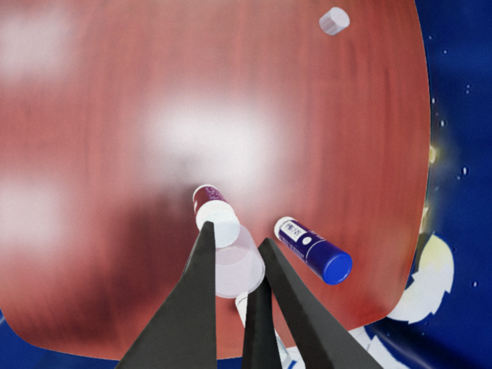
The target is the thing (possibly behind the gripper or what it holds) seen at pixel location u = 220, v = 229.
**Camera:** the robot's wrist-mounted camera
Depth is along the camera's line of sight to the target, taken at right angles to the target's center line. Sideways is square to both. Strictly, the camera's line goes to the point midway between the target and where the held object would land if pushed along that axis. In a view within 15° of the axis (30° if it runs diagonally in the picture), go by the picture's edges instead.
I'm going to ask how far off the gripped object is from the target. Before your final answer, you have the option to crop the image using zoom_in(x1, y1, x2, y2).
zoom_in(170, 180, 290, 300)
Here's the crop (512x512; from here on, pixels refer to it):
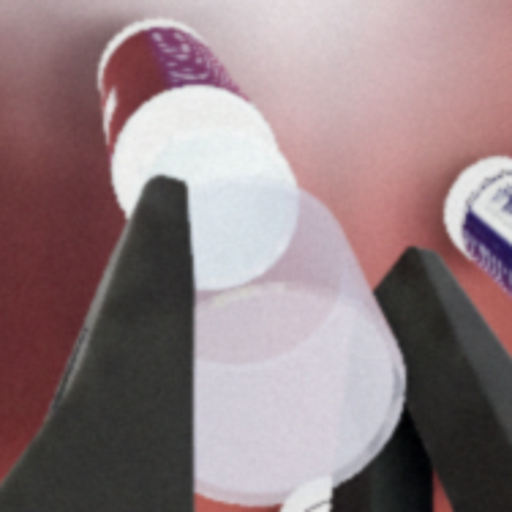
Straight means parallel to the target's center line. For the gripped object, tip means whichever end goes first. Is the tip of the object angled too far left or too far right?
Too far right
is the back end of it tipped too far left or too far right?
left
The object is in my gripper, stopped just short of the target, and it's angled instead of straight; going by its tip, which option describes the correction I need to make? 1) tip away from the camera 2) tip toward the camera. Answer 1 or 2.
1
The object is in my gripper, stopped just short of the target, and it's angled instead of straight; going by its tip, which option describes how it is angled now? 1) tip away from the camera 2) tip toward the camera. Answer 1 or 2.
2
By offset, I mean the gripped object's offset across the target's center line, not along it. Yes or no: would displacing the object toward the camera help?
Yes
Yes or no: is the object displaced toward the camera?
No
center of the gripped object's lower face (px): [241, 278]
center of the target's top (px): [214, 210]
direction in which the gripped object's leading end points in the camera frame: [-0.19, -0.25, 0.95]
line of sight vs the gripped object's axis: 29 degrees
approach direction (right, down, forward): [-0.24, -0.14, 0.96]
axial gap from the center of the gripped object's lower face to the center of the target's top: 19.0 mm
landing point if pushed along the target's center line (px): [216, 222]
